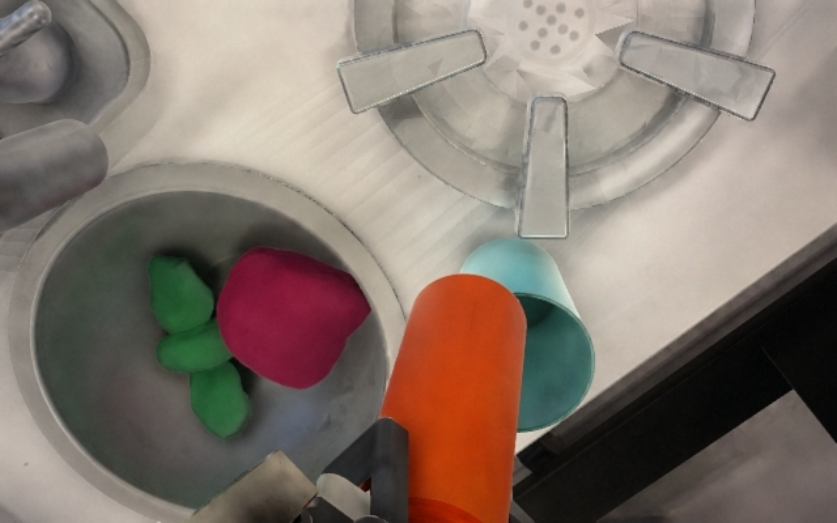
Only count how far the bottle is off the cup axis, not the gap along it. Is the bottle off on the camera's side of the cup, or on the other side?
the camera's side
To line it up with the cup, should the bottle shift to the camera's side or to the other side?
the other side
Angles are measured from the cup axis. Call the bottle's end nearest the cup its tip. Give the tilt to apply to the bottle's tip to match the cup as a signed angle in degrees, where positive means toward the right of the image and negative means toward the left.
-7°
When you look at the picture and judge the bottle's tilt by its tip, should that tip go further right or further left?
The tip should go further left.
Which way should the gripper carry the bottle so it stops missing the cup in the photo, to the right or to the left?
It should carry it to the right.
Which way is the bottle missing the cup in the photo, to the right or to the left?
It's missing it to the left.
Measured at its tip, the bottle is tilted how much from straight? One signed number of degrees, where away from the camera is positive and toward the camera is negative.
-13°
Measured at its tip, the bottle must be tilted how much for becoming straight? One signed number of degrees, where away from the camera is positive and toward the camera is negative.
+13°
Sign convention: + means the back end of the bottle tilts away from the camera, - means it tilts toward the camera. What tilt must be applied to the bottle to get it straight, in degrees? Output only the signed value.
-13
